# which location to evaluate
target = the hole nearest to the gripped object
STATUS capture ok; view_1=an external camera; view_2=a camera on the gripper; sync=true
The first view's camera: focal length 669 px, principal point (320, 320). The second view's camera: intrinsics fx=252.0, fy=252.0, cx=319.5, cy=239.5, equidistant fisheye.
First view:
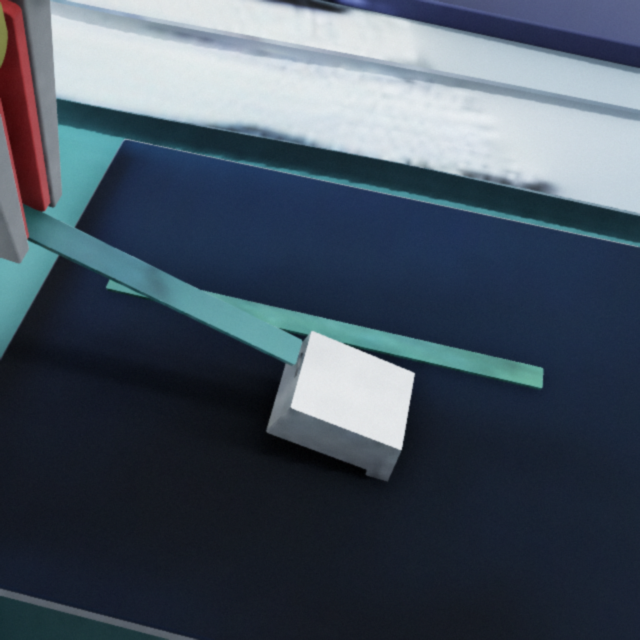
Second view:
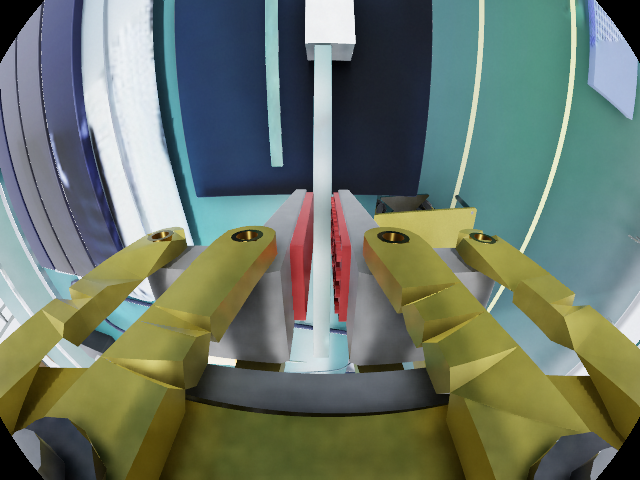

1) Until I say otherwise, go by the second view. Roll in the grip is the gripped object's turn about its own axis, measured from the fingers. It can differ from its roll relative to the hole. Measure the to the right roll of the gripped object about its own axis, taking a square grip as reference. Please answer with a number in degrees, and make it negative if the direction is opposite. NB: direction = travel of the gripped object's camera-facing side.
2
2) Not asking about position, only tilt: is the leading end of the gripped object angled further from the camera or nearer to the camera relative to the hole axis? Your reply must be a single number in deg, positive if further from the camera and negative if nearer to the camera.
7
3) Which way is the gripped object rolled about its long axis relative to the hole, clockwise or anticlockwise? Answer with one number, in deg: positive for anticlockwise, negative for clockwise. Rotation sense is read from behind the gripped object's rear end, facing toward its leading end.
-2
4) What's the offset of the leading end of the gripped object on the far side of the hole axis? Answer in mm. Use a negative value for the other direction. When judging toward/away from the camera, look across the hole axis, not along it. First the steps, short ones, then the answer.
The second view: leading end at (322, 45), hole at (323, 46)
The first view: leading end at (298, 353), hole at (298, 363)
Let g be the gap along the axis, d the offset away from the second view's camera, and s the offset to the right in the second view
s ≈ -0.2 mm
In the second view it looks -0.4 mm out along the axis: 0.88 g + 0.48 d = -0.4
In the first view it looks -2.5 mm across the axis (down is positive): 0.48 d + 0.88 s = -2.5
Solving: g = 2.2 mm, d = -4.8 mm
=> -4.8
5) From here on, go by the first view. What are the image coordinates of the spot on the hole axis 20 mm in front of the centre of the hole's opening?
(233, 337)
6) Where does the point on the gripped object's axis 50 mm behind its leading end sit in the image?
(128, 271)
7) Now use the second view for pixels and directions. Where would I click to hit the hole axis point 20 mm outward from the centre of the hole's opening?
(323, 80)
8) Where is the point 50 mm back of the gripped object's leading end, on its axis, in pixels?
(322, 139)
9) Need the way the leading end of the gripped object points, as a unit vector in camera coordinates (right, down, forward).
[0.01, -0.99, -0.14]
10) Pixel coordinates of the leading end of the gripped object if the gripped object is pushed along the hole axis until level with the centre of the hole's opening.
(322, 42)
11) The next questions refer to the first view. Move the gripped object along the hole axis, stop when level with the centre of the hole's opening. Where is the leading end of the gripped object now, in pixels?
(305, 356)
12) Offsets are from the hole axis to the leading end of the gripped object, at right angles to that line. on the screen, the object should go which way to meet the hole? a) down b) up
a
